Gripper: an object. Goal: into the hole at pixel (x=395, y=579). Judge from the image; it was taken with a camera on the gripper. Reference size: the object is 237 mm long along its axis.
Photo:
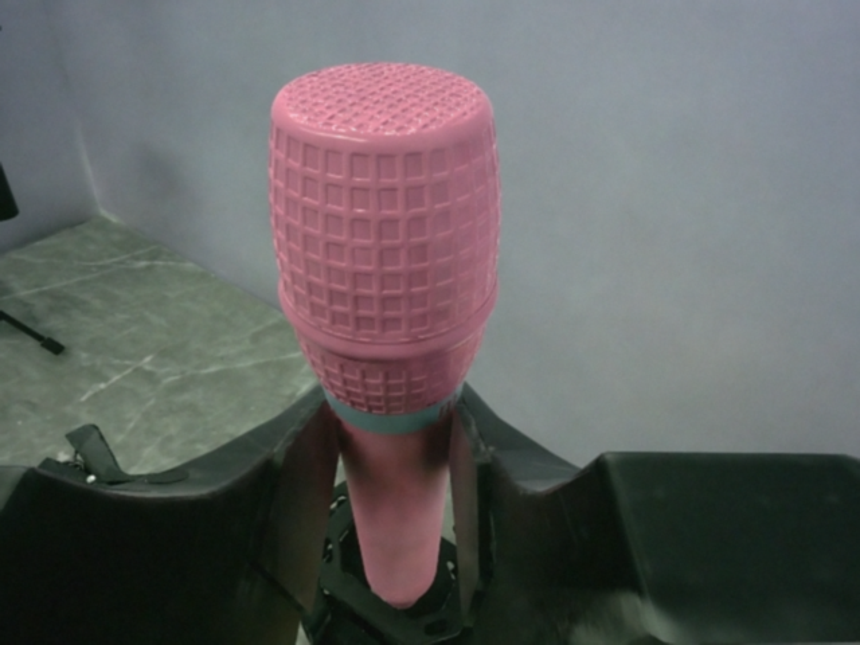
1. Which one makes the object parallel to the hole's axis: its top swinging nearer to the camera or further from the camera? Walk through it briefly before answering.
Lower end at (402,591)
50 mm back along its center line: (400,551)
If it were straight, that would be at (416,551)
The difference has a component of 5.9 px nearer to the camera
At about 2.38 px/mm, that's 5.9 / 2.38 = 2.5 mm
Its top leans asin(2.5 / 50) = 3° that way, so its lower end points further from the camera
So: further
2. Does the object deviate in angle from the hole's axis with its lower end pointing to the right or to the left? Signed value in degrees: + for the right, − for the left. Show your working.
Lower end at (402,591)
50 mm back along its center line: (400,551)
If it were straight, that would be at (416,551)
The difference has a component of 14.7 px to the left
At about 2.35 px/mm, that's 14.7 / 2.35 = 6.3 mm
Its top leans asin(6.3 / 50) = 7° that way, so its lower end points to the right
So: 7
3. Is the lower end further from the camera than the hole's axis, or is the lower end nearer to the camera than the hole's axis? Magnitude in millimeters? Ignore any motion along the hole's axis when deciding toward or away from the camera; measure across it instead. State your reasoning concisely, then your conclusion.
Lower end at (402,591), hole at (395,579)
Gap along the axis ≈ 23.5 mm
Pushed straight in, it lands at (396,606)
Its miss has a component of 24.2 px nearer to the camera
Scale that way ≈ 2.0 px/mm
Offset = 24.2 / 2.0 = 12.1 mm
So: 12.1 mm nearer
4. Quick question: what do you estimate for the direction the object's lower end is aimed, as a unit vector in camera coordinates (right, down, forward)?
[-0.03, 0.72, 0.69]
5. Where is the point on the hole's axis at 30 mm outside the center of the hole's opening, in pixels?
(401,558)
